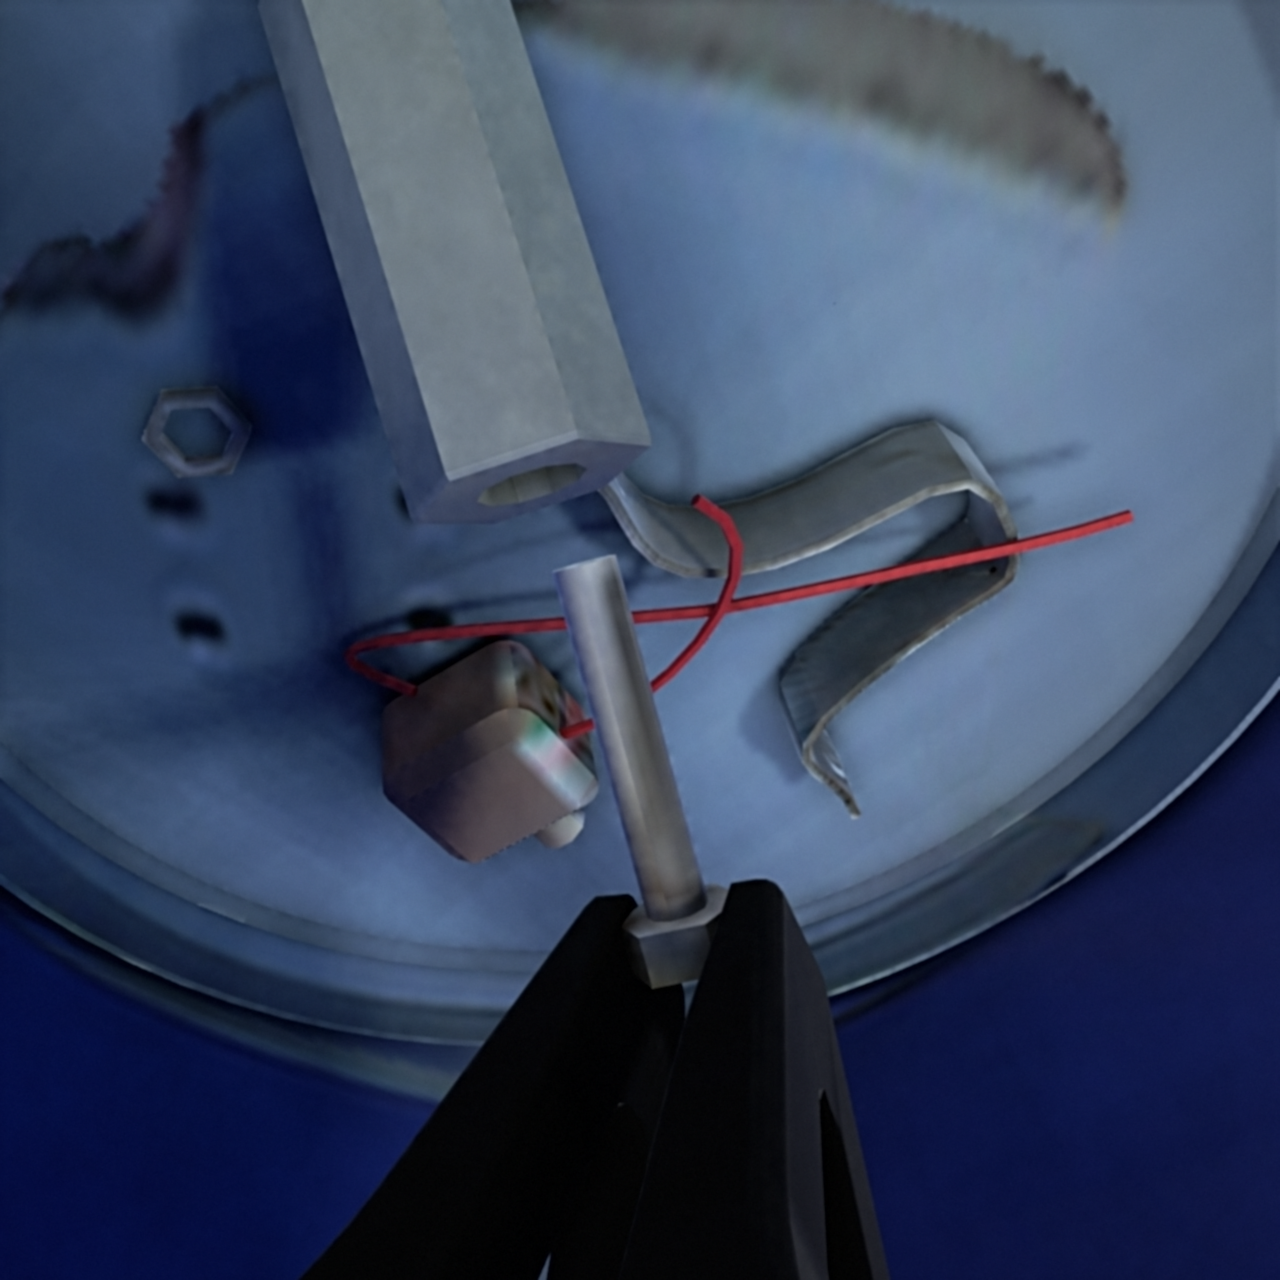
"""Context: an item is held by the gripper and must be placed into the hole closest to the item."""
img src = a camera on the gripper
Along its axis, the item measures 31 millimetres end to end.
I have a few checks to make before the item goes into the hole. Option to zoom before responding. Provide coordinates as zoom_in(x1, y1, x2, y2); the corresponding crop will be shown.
zoom_in(280, 350, 940, 1010)
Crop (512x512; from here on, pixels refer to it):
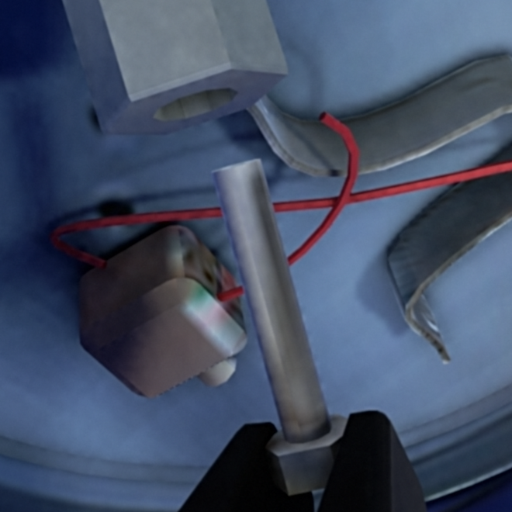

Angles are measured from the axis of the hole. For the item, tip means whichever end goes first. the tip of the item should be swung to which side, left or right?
left

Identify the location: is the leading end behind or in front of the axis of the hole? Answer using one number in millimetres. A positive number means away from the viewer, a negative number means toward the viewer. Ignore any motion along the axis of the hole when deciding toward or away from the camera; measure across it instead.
0

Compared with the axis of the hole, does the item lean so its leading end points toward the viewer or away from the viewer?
toward

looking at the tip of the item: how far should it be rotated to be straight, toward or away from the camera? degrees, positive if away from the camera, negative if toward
+14°

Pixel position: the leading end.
[235, 165]

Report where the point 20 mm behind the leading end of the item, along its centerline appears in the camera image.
[290, 365]

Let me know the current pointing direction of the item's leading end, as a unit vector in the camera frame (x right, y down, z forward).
[-0.26, -0.96, -0.12]

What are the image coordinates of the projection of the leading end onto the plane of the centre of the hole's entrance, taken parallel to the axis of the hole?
[214, 99]

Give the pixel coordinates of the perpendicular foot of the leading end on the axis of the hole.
[216, 171]
